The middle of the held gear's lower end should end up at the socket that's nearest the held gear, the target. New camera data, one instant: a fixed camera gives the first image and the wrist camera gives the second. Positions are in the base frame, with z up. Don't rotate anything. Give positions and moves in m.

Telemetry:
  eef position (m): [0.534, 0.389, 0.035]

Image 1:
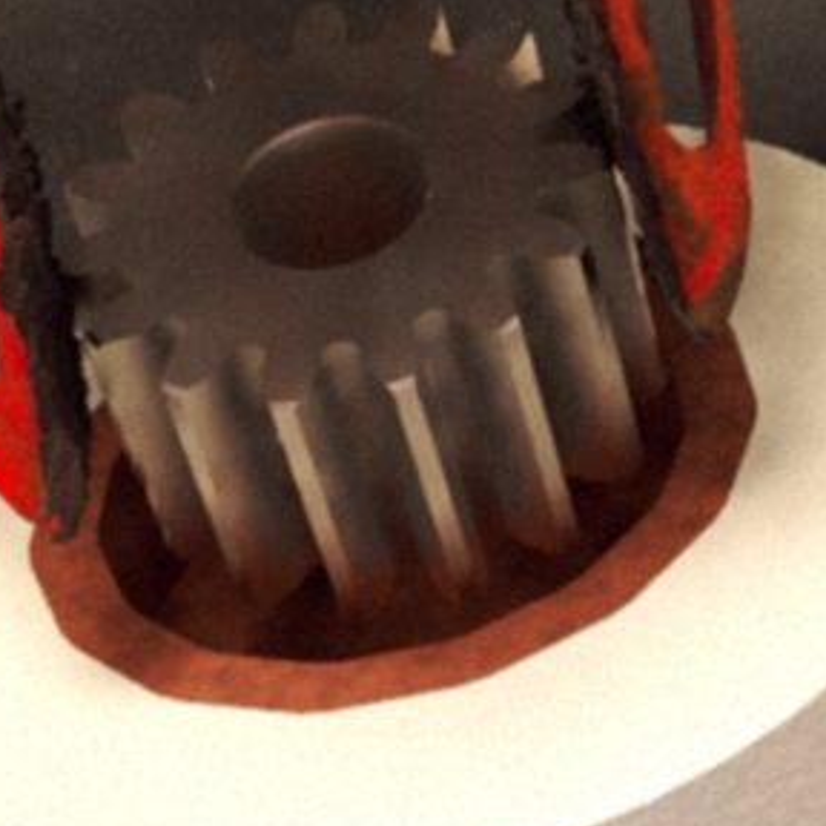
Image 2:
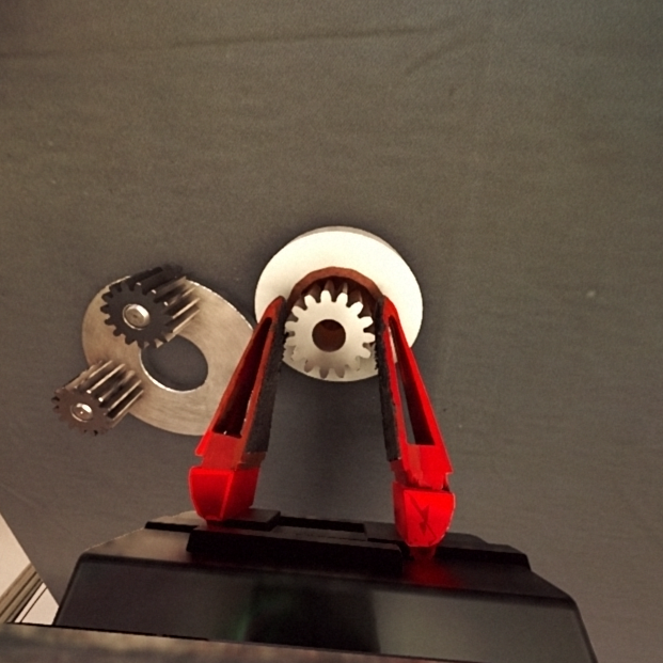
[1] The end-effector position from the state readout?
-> [0.534, 0.389, 0.035]

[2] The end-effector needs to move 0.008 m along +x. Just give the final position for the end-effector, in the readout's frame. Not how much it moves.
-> [0.542, 0.389, 0.035]
